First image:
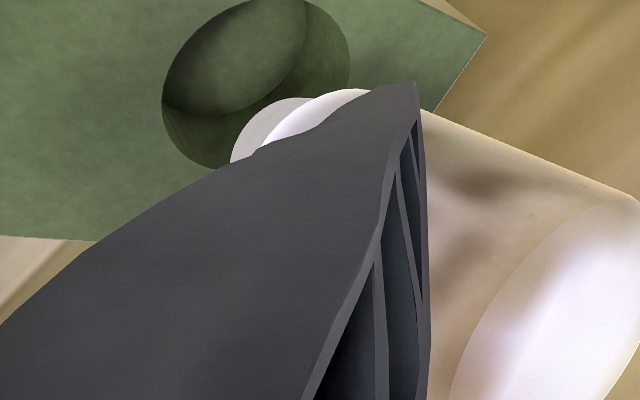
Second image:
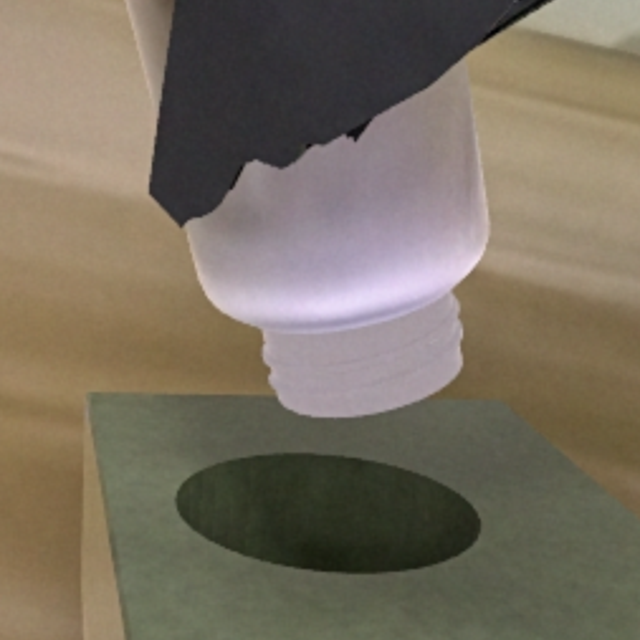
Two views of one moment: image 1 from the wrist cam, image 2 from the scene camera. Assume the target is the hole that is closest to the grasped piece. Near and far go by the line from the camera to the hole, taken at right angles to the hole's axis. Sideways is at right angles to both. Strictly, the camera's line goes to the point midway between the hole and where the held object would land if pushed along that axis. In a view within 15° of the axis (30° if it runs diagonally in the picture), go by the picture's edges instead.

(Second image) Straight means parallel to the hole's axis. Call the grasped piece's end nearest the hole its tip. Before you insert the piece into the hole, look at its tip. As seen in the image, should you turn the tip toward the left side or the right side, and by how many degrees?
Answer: The left side, 16 degrees
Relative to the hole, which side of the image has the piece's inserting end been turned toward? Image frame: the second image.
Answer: Right
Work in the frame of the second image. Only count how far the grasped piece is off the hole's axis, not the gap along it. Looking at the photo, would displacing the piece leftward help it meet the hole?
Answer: Yes
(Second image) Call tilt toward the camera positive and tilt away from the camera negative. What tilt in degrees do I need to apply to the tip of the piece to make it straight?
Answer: +7°
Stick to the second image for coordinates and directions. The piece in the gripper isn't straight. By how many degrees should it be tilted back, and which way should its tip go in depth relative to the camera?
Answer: 7°, tip toward the camera
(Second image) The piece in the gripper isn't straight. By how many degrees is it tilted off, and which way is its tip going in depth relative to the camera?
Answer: 7°, tip away from the camera
